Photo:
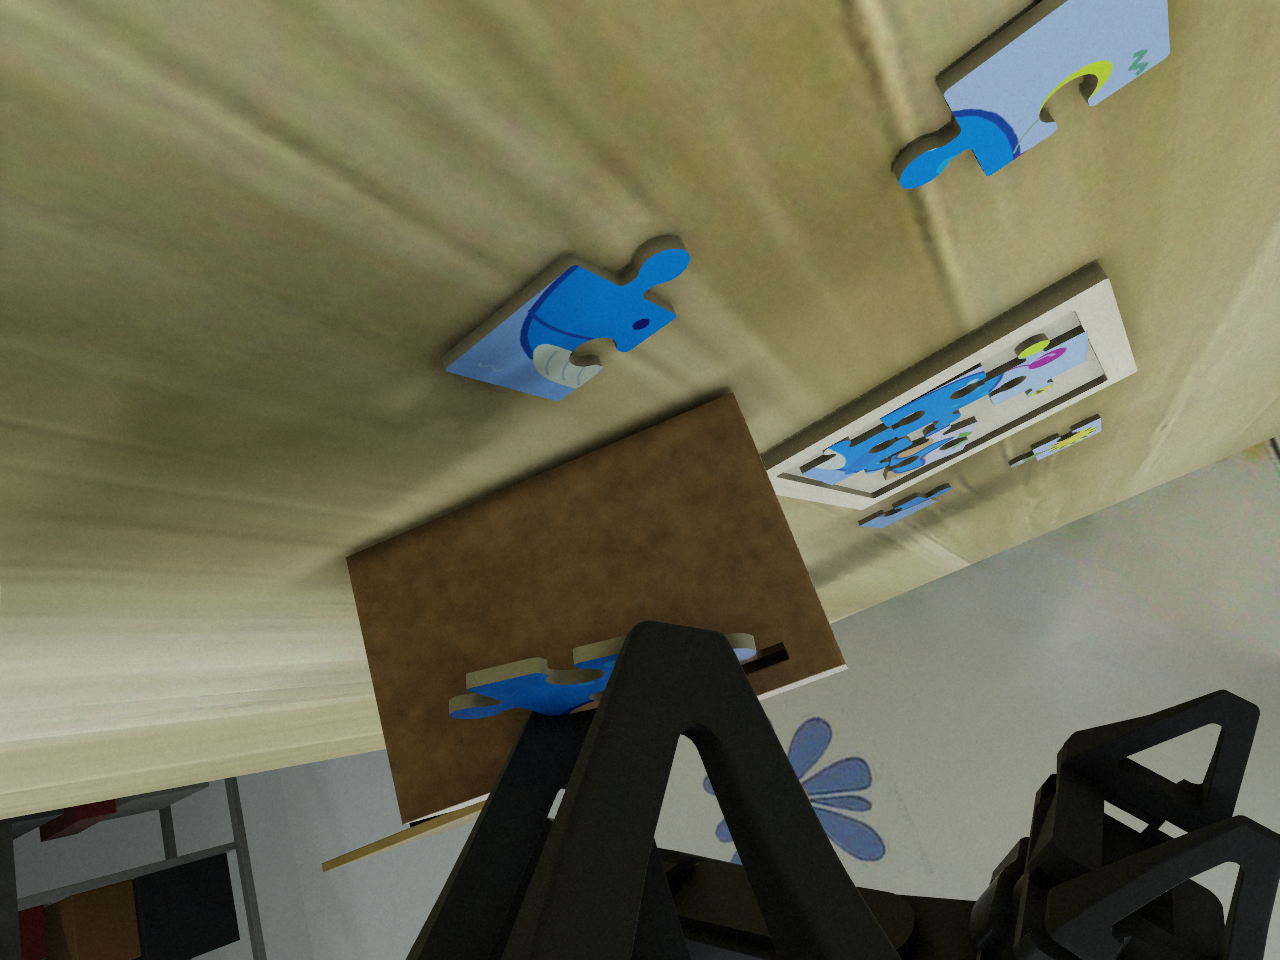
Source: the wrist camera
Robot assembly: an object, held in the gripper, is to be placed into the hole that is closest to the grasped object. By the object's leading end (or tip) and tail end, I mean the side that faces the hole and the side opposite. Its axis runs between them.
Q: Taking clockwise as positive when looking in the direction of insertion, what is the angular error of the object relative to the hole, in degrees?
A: 8°

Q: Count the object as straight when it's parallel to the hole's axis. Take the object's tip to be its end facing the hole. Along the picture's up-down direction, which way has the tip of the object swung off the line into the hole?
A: Downward

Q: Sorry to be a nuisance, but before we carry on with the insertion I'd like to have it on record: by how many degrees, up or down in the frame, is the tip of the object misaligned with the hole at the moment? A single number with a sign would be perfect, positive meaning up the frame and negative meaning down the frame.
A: -9°

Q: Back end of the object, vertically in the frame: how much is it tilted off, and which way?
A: 9°, up

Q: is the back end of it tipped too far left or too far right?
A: left

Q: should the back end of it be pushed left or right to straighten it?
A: right

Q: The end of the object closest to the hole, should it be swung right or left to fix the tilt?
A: It should be swung left.
